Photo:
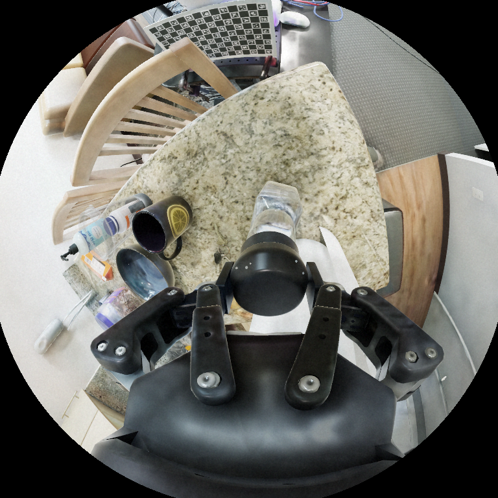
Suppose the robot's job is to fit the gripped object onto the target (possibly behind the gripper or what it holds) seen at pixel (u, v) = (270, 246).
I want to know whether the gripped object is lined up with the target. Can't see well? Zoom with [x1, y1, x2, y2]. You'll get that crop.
[200, 200, 320, 320]
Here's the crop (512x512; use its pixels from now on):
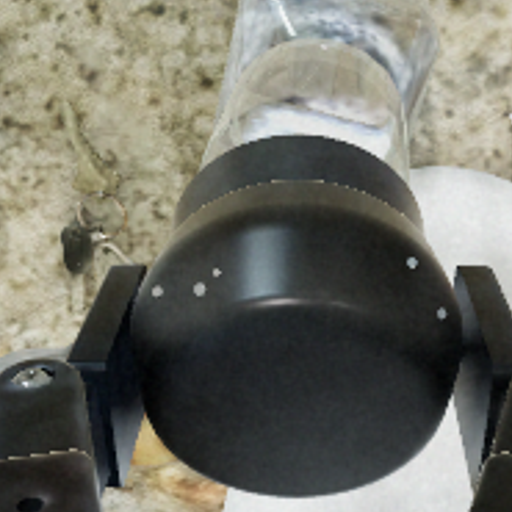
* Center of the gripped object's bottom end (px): [297, 246]
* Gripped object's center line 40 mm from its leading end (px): [294, 408]
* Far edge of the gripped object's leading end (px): [279, 337]
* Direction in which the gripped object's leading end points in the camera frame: [0.10, -0.56, 0.82]
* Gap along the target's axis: 16.4 mm
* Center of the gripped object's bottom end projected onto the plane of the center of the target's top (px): [305, 202]
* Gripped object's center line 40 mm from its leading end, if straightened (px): [269, 395]
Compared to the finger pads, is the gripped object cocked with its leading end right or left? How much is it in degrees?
0°
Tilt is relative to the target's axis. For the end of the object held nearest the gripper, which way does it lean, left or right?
right
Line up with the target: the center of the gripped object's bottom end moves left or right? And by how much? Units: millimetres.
Left, 0.8 mm
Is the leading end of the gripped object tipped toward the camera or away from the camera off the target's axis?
Toward
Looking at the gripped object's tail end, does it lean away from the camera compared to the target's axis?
Yes
